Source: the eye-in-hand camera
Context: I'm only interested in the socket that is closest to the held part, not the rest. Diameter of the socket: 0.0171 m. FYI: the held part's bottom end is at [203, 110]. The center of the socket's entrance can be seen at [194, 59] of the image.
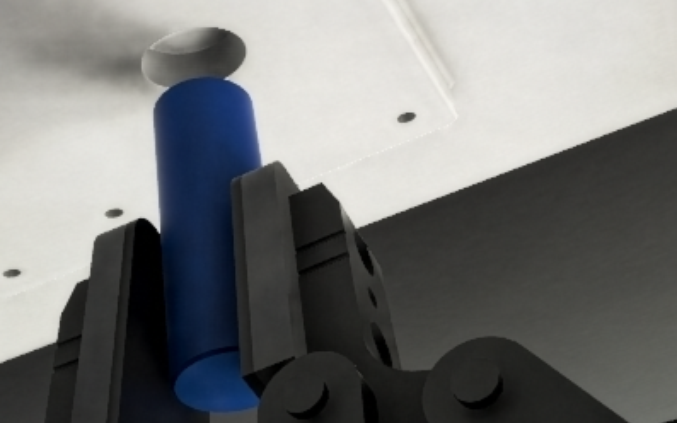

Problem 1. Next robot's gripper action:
Swing the held part's rear end 4° right and 12° farther from the camera, pivoting on its leading end. Then guide it straight in.
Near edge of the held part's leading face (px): [196, 75]
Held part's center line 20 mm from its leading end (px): [213, 207]
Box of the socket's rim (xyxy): [142, 28, 245, 89]
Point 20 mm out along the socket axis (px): [215, 163]
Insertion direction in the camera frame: [-0.22, -0.83, 0.51]
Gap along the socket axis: 9.8 mm
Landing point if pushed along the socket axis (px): [193, 61]
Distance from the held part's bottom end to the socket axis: 0.4 mm
